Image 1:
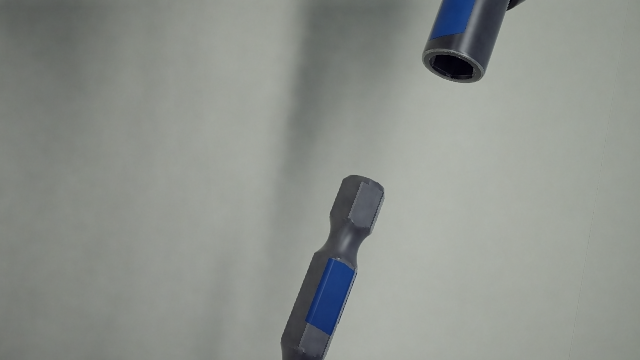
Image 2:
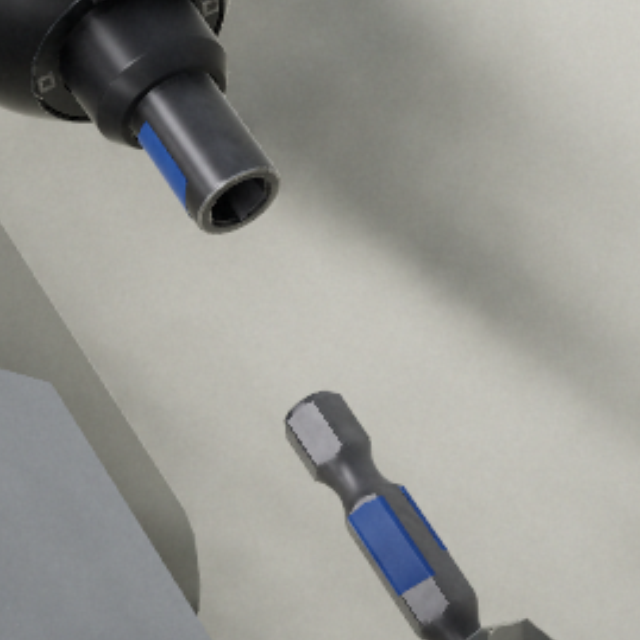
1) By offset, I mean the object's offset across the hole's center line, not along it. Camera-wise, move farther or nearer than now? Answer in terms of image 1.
Farther

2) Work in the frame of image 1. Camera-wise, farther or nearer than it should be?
Nearer

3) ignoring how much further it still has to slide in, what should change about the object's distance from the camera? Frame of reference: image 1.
make it farther

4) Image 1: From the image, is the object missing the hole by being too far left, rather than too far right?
Yes

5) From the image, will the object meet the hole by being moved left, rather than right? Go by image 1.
No
